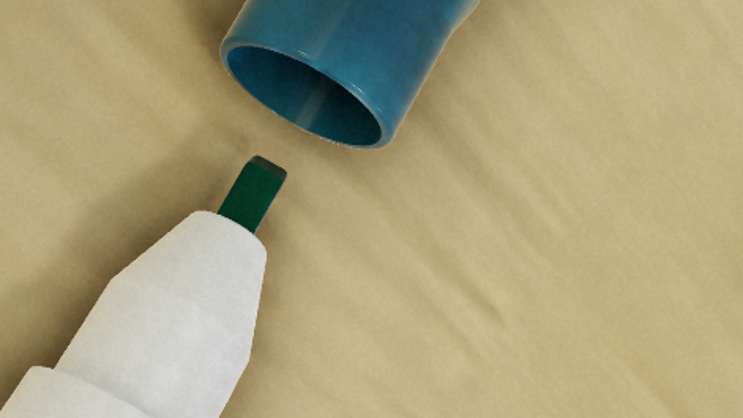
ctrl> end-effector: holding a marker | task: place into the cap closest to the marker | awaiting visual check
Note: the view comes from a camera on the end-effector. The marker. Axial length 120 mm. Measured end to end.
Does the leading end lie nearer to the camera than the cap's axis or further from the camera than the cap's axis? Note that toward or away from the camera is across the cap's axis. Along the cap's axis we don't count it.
further

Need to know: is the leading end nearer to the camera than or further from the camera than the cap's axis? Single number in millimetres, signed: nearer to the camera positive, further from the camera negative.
-5.6

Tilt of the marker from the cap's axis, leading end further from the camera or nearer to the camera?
further

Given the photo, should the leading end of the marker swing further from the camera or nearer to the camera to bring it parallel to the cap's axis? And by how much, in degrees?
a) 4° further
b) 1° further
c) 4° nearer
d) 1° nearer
c

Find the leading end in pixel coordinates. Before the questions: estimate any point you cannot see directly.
[275, 156]

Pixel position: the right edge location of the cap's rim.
[379, 140]

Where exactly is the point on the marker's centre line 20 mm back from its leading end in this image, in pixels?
[148, 374]

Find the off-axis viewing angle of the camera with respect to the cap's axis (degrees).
71°

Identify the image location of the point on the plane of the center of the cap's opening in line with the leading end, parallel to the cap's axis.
[296, 120]
